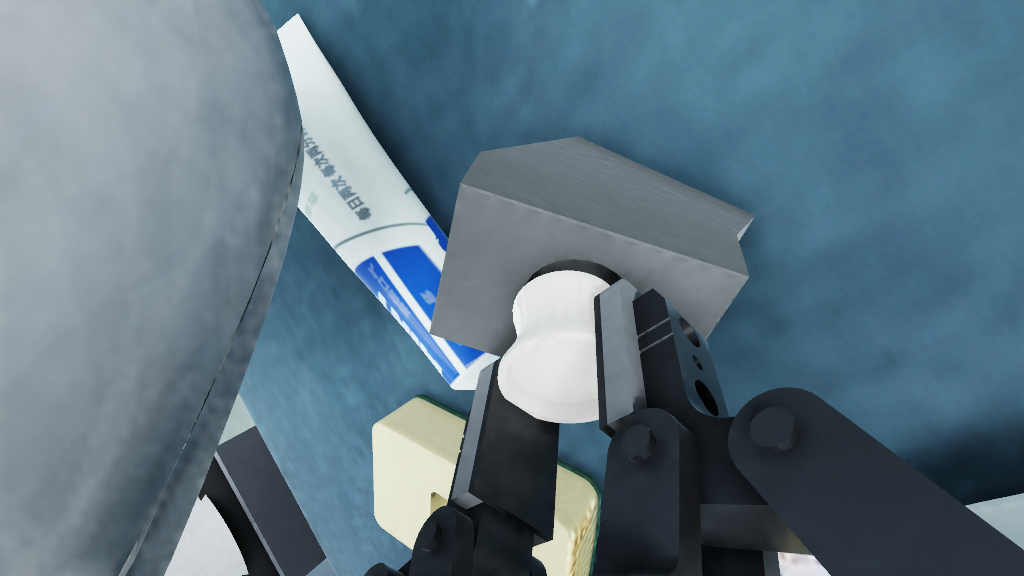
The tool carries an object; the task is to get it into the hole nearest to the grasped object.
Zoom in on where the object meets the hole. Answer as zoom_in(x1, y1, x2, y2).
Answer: zoom_in(450, 190, 680, 420)
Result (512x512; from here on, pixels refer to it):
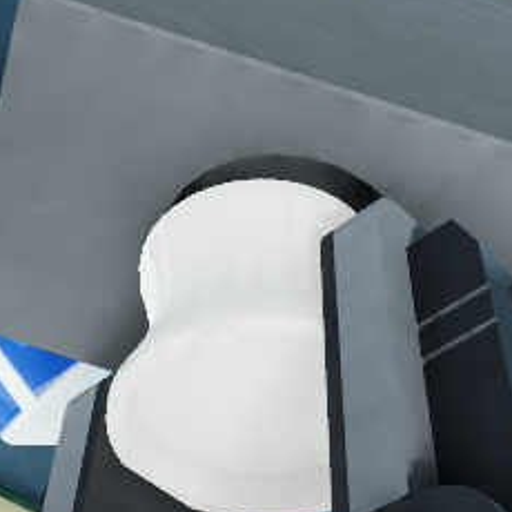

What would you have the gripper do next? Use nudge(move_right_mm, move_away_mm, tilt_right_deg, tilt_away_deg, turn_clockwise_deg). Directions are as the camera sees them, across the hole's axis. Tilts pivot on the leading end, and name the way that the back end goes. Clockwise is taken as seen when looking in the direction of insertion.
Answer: nudge(2.3, 0.6, -8, -5, 0)

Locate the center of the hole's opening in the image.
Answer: (282, 260)

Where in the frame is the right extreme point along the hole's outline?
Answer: (409, 281)

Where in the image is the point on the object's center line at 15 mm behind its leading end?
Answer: (262, 373)

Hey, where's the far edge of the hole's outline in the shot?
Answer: (266, 352)

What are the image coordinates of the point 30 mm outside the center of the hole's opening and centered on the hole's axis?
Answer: (252, 457)

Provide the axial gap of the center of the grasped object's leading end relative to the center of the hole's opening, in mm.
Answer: 3 mm

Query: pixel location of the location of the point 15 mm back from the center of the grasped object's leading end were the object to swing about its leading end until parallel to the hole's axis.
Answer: (243, 362)

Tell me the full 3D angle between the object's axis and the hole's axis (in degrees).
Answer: 9°
